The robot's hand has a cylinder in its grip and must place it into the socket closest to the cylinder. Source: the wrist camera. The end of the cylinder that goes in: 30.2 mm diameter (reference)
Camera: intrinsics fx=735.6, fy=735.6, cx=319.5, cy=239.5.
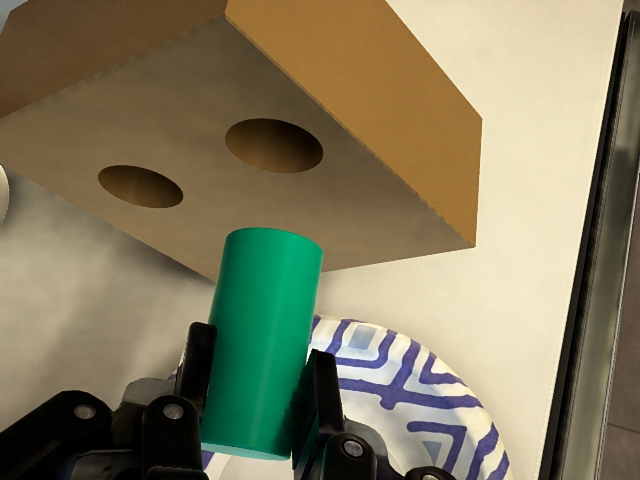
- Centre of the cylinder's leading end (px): (274, 246)
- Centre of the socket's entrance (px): (274, 147)
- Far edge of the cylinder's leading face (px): (271, 261)
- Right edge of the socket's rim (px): (322, 157)
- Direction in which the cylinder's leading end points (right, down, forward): [0.14, -0.92, 0.36]
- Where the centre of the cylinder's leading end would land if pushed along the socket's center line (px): (291, 156)

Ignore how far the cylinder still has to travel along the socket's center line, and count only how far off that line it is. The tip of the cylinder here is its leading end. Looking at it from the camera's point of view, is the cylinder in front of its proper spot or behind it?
behind

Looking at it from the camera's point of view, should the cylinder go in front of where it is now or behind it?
front

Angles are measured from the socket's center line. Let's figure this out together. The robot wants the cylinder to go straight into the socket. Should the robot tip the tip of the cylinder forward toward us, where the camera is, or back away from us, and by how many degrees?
Back away from us, 4 degrees.

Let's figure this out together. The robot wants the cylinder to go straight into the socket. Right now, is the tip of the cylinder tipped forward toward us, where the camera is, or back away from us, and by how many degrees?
Forward toward us, 4 degrees.
